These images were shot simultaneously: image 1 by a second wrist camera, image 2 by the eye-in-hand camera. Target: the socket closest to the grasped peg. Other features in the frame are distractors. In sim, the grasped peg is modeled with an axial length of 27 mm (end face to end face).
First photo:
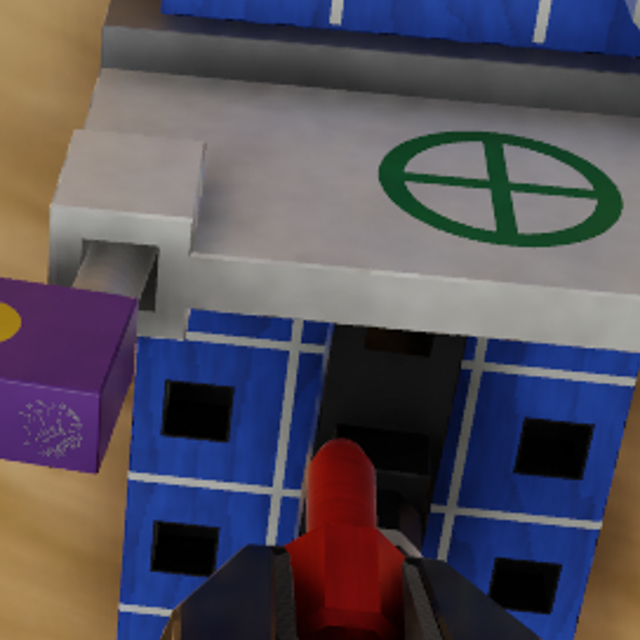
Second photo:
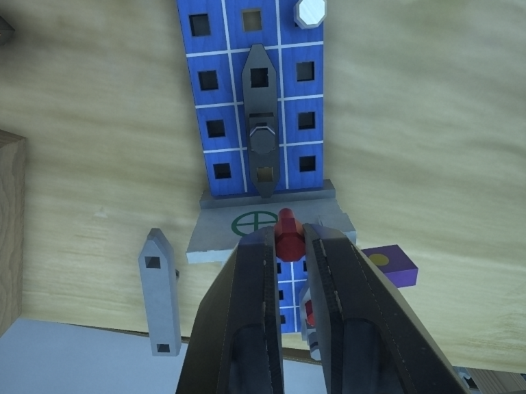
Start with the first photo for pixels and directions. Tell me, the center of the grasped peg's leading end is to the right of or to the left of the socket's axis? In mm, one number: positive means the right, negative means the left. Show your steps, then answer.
Leading end at [340, 453], socket at [402, 324]
Gap along the axis ≈ 31.0 mm
Pushed straight in, it lands at [341, 286]
Its miss has a component of 59.8 px to the left
Scale that way ≈ 9.01 px/mm
Offset = 59.8 / 9.01 = 6.6 mm
=> -6.6

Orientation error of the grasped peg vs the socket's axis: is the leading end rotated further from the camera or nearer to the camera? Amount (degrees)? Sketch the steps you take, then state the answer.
If it were straight, the grasped peg would be seen about 36° from end-on
It's seen about 40° from end-on
Its tail end leans 40 - 36 = 4° further from the camera, so its leading end points nearer to the camera
=> 4° nearer

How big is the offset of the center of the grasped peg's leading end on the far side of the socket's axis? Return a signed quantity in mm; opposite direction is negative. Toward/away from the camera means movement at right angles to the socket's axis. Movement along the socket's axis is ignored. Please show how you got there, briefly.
The first photo: leading end at [340, 453], socket at [402, 324]
The second photo: leading end at [285, 212], socket at [264, 174]
Let g be the gap along the axis, d the offset away from the first photo's camera, and s the offset to the right in the first photo
s ≈ -6.6 mm
In the first photo it looks 12.0 mm out along the axis: 0.54 g + 0.84 d + 0.03 s = 12.0
In the second photo it looks 15.4 mm out along the axis: 0.38 g - 0.91 d + 0.17 s = 15.4
Solving: g = 30.8 mm, d = -5.3 mm
=> -5.3

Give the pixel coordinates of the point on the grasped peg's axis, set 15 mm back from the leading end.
[342, 563]

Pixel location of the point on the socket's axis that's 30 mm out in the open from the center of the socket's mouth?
[411, 490]

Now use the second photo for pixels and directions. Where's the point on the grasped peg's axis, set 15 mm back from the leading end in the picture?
[288, 230]

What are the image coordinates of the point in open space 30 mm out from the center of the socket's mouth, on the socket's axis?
[266, 203]

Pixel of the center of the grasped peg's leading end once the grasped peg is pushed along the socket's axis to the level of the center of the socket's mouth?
[280, 181]

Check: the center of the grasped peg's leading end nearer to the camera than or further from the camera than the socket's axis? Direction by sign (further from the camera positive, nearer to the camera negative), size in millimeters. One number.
4.4

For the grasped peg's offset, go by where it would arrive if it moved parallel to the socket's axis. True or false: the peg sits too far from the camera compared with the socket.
True
